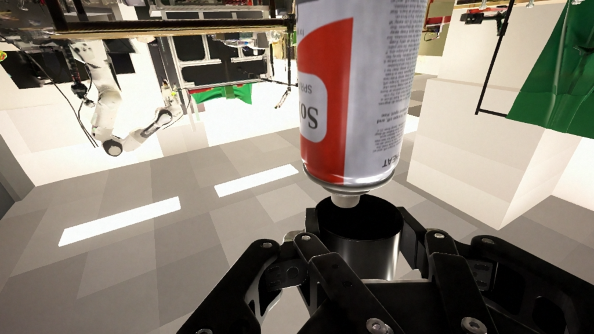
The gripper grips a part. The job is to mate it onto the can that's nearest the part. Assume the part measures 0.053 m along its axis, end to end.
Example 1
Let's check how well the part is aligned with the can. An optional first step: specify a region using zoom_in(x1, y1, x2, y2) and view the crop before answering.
zoom_in(290, 160, 410, 280)
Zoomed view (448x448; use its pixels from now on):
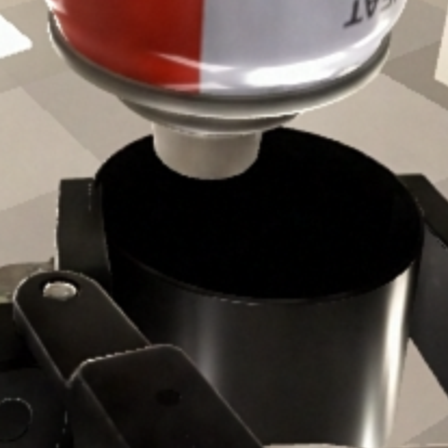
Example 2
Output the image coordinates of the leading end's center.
(250, 197)
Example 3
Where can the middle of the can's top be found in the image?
(205, 150)
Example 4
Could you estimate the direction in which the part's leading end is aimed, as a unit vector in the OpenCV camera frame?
[-0.04, -0.93, -0.37]
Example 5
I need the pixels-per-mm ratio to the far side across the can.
3.6
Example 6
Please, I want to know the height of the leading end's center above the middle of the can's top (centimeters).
0.62 cm
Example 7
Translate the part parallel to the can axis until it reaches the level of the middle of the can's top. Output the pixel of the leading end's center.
(253, 166)
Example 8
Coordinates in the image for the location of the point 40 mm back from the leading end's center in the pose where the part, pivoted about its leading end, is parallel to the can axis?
(233, 369)
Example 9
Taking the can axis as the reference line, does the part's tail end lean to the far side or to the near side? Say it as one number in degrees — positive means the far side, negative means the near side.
-7
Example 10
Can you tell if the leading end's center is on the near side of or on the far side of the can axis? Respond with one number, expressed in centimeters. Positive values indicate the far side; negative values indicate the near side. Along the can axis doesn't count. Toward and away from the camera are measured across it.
-0.29
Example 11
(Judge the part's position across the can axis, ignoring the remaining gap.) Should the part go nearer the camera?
No
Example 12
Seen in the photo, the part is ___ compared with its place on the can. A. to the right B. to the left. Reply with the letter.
A
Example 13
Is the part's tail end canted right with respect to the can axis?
yes
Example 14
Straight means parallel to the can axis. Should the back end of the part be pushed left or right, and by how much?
Left, 2°
